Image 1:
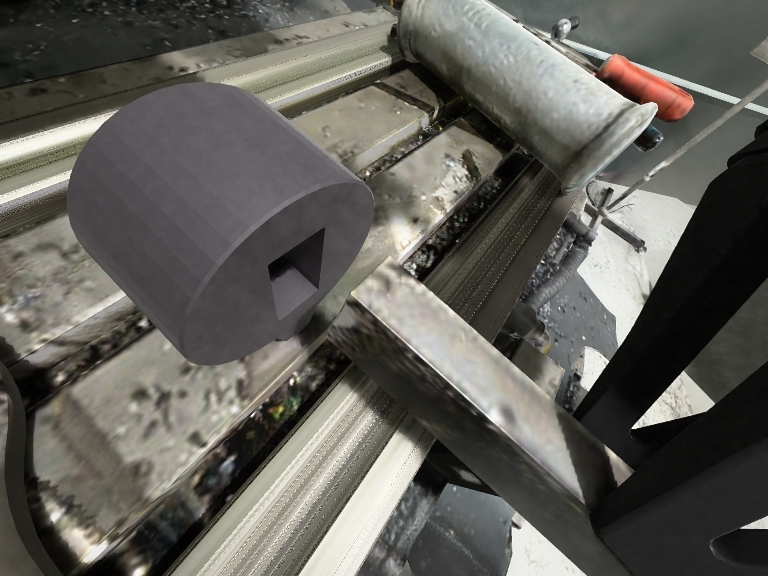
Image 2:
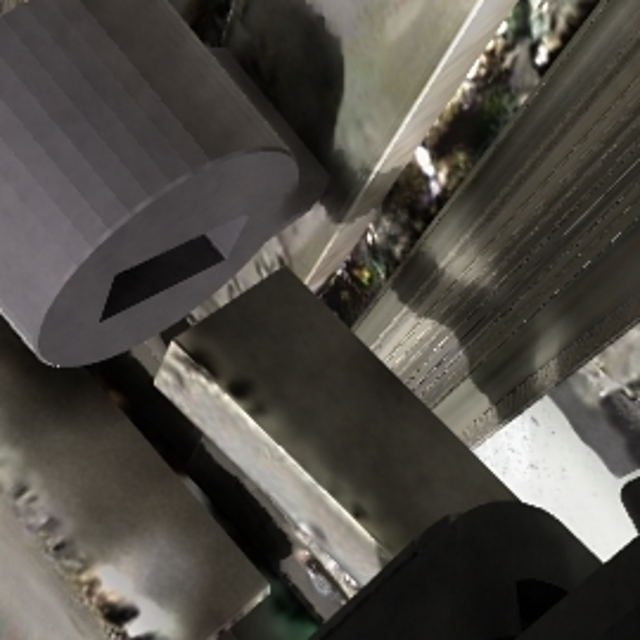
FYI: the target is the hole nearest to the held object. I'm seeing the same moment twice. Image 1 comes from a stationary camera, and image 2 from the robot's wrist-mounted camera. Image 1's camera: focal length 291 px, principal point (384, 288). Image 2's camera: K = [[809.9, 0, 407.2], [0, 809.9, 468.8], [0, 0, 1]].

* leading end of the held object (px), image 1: (353, 300)
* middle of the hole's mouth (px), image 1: (298, 280)
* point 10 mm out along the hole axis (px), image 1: (325, 304)
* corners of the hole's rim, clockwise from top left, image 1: (267, 265), (325, 226), (318, 289), (278, 322)
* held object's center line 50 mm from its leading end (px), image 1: (500, 432)
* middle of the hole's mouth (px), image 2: (176, 266)
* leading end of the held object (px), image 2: (220, 321)
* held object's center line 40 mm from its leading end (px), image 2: (373, 473)
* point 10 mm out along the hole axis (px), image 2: (210, 306)
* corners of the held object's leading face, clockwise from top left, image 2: (170, 339), (285, 262), (261, 306), (151, 383)
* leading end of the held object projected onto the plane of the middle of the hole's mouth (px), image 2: (168, 258)
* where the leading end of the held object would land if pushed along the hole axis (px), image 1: (313, 263)

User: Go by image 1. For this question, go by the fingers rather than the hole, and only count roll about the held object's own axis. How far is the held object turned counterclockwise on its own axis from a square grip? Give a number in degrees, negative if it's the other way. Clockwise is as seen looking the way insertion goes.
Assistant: +36

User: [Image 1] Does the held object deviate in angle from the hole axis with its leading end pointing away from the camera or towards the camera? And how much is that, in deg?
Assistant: towards, 6°

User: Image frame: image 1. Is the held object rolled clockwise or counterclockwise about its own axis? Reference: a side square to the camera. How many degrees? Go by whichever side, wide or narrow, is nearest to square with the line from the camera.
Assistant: clockwise, 27°

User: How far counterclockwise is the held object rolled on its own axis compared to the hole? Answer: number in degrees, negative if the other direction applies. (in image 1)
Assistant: -2

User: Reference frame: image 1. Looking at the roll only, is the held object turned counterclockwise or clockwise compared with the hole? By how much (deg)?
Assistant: clockwise, 2°

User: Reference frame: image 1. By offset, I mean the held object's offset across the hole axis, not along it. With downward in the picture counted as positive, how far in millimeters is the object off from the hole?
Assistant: -6 mm
